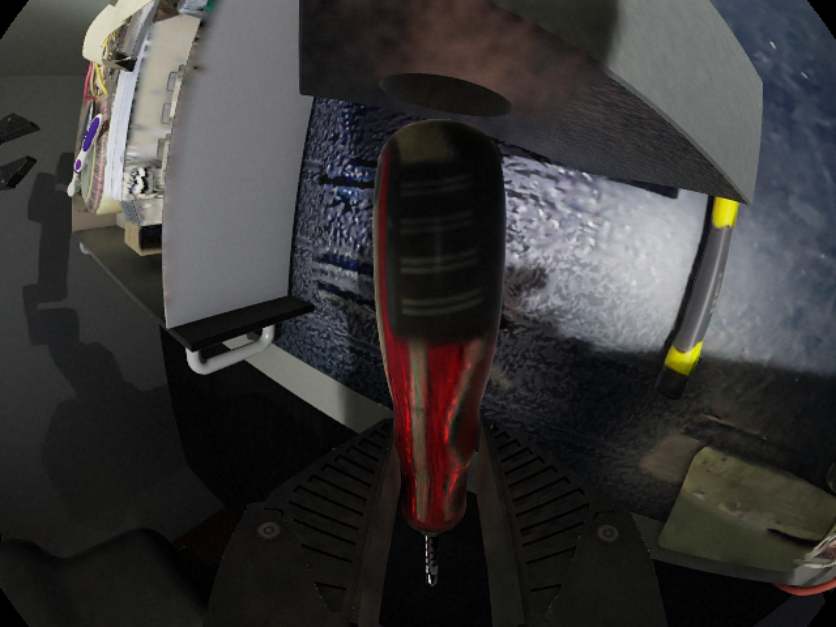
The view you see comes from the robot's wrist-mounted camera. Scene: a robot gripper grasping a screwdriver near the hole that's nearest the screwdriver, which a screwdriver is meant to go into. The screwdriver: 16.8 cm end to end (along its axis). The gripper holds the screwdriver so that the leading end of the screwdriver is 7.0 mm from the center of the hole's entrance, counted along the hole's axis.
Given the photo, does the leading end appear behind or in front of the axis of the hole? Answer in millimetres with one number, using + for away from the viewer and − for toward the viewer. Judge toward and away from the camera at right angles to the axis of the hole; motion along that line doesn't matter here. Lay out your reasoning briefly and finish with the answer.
Leading end at (439, 122), hole at (446, 97)
Gap along the axis ≈ 7.0 mm
Pushed straight in, it lands at (444, 97)
Its miss has a component of 0.4 px away from the viewer
Scale that way ≈ 1.07 px/mm
Offset = 0.4 / 1.07 = 0.4 mm
Answer: 0.4

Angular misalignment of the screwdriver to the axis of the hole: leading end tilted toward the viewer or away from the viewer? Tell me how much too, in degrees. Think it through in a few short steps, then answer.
If it were straight, the screwdriver would be seen about 78° from end-on
It's seen about 72° from end-on
Its tail end leans 78 - 72 = 6° toward the viewer, so its leading end points away from the viewer
Answer: Away, 6 degrees

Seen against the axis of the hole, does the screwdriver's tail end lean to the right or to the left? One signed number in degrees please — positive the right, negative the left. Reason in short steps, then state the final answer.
Leading end at (439, 122)
50 mm back along its center line: (439, 322)
If it were straight, that would be at (402, 312)
The difference has a component of 37.0 px to the right
At about 3.85 px/mm, that's 37.0 / 3.85 = 9.6 mm
Its tail end leans asin(9.6 / 50) = 11° that way, so its leading end points to the left
Answer: 11
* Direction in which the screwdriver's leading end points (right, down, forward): [0.00, -0.97, -0.24]
